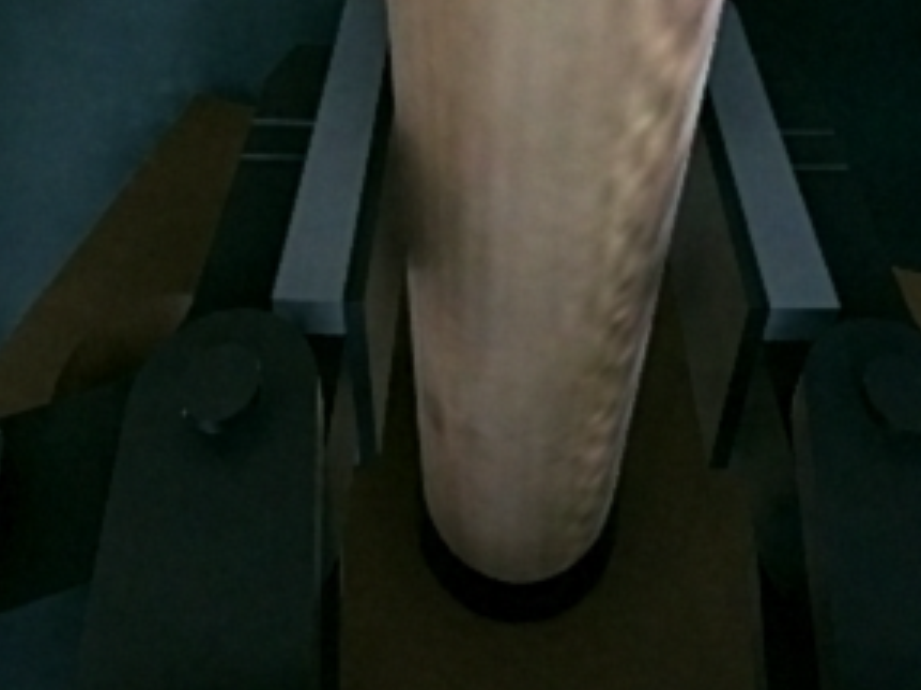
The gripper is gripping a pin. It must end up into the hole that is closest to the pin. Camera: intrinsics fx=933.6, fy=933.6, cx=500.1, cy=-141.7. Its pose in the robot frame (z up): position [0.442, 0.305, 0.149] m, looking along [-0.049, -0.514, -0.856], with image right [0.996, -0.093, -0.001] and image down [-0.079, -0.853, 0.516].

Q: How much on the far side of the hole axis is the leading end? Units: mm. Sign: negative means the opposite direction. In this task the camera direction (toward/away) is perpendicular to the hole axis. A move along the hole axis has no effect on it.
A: 2.9
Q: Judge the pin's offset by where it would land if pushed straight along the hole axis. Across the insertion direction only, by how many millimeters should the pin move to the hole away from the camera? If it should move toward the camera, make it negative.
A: -2.9 mm
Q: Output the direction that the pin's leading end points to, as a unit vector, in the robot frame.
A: [-0.11, -0.99, -0.09]
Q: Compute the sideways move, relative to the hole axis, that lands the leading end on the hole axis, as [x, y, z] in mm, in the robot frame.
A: [-0.2, 0.0, 2.9]
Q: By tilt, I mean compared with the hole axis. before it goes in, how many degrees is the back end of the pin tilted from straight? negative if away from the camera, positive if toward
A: +5°
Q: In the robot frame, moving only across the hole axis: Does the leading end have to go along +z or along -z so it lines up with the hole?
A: +z
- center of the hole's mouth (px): (516,498)
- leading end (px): (518,471)
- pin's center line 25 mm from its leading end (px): (523,390)
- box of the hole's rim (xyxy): [413, 394, 618, 623]
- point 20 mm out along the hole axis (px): (522,422)
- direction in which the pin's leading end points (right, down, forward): [-0.02, 0.81, 0.59]
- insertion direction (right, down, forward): [-0.03, 0.86, 0.52]
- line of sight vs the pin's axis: 21°
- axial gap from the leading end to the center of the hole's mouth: 1.5 mm
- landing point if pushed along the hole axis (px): (517,476)
